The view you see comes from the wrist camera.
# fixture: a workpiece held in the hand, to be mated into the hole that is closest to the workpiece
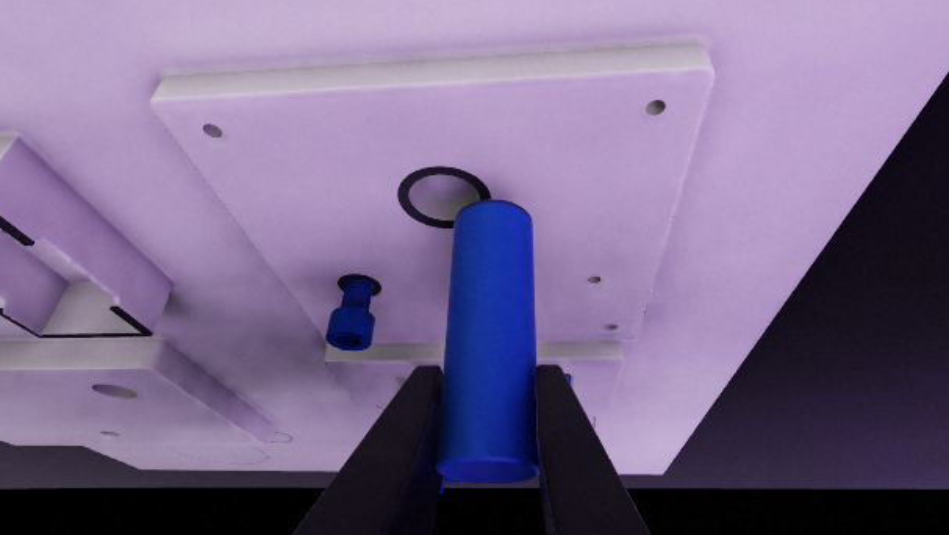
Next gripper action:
Shift the workpiece 11 mm to the left and 11 mm further from the camera. Then push it straight in.
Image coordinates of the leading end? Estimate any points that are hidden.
(493, 223)
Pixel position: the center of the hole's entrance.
(444, 199)
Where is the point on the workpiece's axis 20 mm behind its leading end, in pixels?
(491, 308)
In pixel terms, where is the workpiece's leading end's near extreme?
(496, 197)
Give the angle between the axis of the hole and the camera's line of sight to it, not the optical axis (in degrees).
49
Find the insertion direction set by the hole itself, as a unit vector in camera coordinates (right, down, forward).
[0.03, -0.82, 0.57]
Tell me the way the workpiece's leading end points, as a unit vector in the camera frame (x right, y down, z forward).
[0.02, -0.82, 0.57]
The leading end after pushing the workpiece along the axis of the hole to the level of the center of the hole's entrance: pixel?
(495, 171)
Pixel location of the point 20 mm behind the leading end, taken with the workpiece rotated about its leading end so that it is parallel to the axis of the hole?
(490, 307)
